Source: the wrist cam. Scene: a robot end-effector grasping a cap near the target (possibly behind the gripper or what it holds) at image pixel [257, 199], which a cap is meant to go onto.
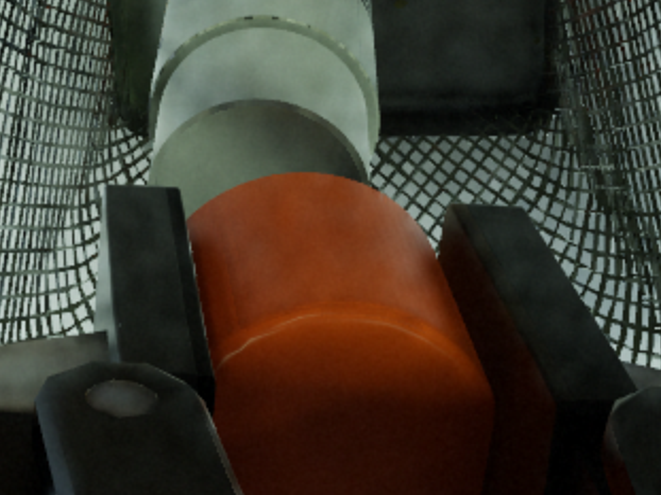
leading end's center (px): [294, 303]
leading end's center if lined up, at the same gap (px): [250, 329]

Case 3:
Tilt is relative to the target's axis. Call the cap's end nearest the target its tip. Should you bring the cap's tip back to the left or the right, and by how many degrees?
The right, 8°

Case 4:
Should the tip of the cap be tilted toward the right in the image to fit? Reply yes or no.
yes
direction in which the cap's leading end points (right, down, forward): [0.03, -0.39, 0.92]
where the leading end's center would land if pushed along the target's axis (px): [296, 175]
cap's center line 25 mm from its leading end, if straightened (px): [291, 463]

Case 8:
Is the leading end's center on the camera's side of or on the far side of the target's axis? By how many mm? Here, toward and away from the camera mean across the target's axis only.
camera's side, 3.1 mm
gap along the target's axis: 26.3 mm

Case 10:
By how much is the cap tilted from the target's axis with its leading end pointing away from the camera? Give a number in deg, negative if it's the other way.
2

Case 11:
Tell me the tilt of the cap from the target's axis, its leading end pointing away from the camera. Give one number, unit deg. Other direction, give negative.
2
